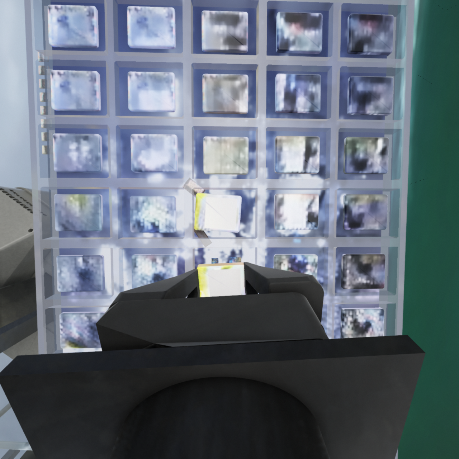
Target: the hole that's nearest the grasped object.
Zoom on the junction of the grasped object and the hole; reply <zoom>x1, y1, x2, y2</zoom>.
<zoom>160, 230, 300, 370</zoom>
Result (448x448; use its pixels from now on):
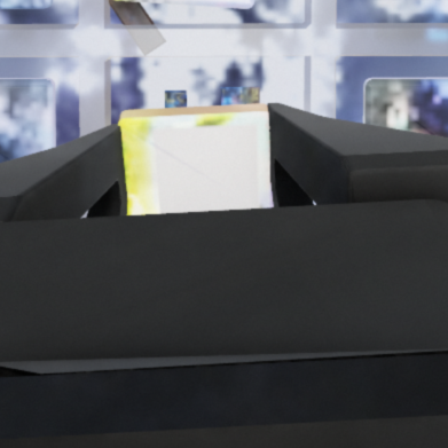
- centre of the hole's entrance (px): [208, 136]
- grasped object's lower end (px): [197, 158]
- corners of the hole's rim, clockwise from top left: [104, 56], [311, 55], [310, 214], [105, 217]
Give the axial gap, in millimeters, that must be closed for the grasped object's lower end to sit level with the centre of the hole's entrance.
Hard to tell from nearly end-on: probably 0 to 16 mm. A side view would help.
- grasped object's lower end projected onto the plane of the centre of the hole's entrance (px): [197, 153]
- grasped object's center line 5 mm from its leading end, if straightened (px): [197, 165]
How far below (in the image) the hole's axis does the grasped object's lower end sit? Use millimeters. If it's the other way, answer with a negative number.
4.0
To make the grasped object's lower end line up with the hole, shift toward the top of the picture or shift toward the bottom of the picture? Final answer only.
up
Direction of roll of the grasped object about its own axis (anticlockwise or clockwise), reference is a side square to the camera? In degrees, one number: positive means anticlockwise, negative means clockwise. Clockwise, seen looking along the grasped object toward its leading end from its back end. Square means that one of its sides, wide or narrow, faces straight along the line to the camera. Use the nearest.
3
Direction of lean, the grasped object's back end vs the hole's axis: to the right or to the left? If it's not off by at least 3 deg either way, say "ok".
ok
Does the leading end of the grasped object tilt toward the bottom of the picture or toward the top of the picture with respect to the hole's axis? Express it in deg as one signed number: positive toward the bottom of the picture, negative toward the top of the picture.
-16
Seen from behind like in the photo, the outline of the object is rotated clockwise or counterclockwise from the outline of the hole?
counterclockwise
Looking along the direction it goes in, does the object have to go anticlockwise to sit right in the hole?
No
